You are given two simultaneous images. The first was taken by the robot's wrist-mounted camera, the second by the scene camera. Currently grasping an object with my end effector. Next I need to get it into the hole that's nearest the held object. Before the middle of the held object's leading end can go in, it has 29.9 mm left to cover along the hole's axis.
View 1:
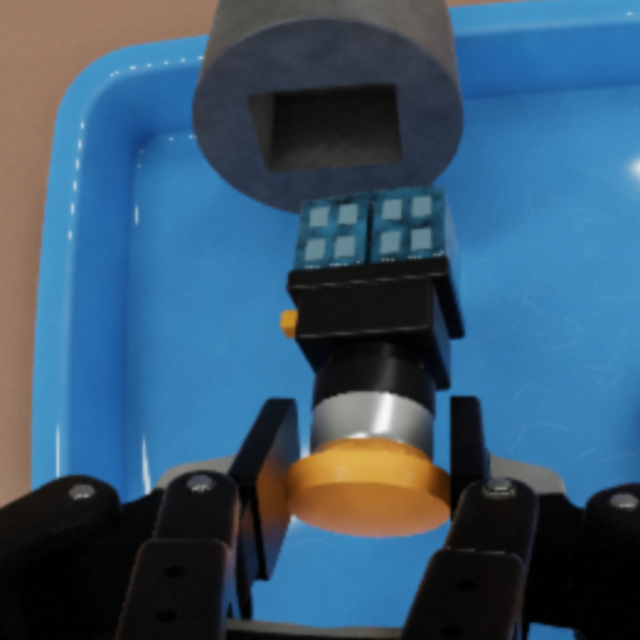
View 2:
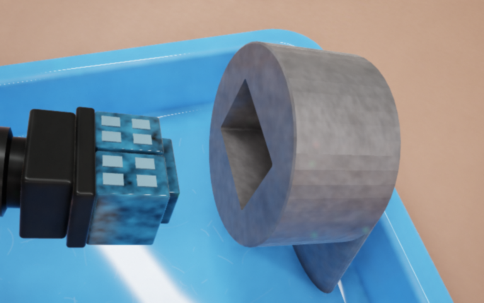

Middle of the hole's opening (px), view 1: (327, 129)
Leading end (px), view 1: (384, 211)
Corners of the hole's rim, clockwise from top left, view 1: (245, 94), (395, 82), (402, 162), (266, 172)
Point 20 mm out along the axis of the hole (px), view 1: (324, 182)
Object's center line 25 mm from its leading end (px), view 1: (379, 292)
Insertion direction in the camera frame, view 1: [-0.06, -0.74, 0.67]
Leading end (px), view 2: (170, 180)
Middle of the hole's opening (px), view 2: (243, 144)
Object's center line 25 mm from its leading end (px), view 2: (92, 176)
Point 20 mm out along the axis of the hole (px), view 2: (192, 142)
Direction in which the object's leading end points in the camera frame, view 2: [0.92, 0.08, 0.37]
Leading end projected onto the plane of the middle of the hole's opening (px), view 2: (251, 180)
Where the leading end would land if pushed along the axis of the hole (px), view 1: (382, 129)
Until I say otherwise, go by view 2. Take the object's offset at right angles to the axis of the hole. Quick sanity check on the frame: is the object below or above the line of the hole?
Below
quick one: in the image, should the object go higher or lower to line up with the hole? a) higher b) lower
a
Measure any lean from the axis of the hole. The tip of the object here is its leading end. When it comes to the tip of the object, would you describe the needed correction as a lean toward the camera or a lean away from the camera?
Away
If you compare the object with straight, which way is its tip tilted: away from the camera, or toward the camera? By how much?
Toward the camera, 2 degrees
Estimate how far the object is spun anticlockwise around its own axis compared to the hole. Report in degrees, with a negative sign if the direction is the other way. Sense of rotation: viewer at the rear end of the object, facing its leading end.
7
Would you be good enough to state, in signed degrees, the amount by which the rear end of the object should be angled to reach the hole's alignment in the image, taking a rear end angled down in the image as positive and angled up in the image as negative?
+3°
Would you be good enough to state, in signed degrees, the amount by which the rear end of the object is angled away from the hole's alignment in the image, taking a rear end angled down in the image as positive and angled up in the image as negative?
-3°
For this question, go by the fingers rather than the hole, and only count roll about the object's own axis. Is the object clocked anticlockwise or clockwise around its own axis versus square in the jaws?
Anticlockwise
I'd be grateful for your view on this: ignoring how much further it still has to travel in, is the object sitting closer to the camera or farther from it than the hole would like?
closer
